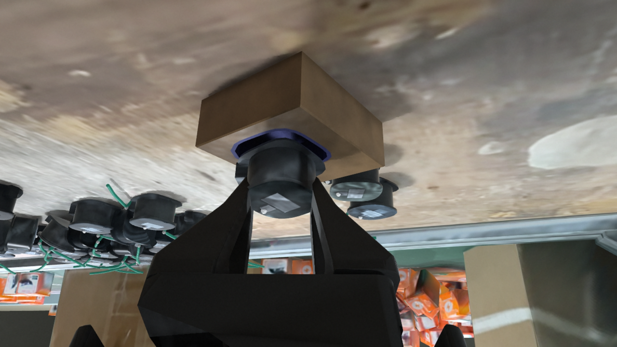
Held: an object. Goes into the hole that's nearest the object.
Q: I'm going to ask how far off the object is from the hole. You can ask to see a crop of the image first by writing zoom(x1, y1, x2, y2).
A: zoom(200, 90, 360, 250)
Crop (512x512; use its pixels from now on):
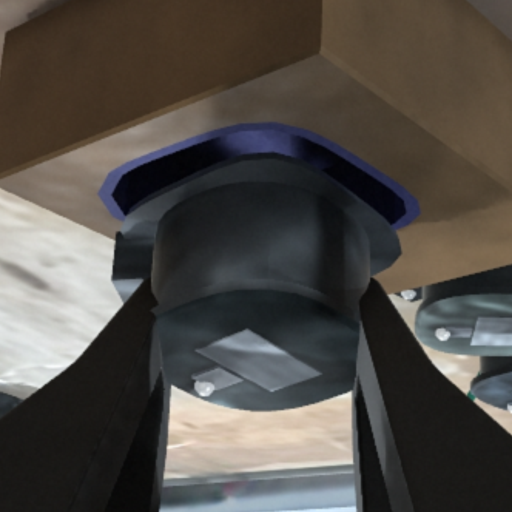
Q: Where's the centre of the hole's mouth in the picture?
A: (254, 203)
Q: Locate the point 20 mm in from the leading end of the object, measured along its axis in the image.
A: (250, 356)
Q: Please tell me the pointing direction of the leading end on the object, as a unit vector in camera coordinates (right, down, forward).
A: [-0.01, -0.86, 0.52]
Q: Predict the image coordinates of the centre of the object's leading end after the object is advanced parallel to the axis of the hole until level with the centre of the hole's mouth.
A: (255, 213)
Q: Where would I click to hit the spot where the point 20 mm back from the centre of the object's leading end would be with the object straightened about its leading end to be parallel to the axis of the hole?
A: (248, 364)
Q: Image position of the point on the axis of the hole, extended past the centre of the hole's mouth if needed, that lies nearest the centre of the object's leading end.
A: (253, 226)
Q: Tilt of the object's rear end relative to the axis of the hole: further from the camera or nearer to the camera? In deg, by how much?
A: nearer, 9°
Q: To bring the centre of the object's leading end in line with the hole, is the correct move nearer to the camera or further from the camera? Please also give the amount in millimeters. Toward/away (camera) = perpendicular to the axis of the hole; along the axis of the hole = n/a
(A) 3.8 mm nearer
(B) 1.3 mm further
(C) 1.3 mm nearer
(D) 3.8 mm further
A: A
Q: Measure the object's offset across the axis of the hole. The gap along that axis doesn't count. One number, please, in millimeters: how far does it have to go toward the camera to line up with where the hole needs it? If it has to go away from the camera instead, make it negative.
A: +3.8 mm
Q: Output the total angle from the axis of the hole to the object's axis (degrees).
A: 9°
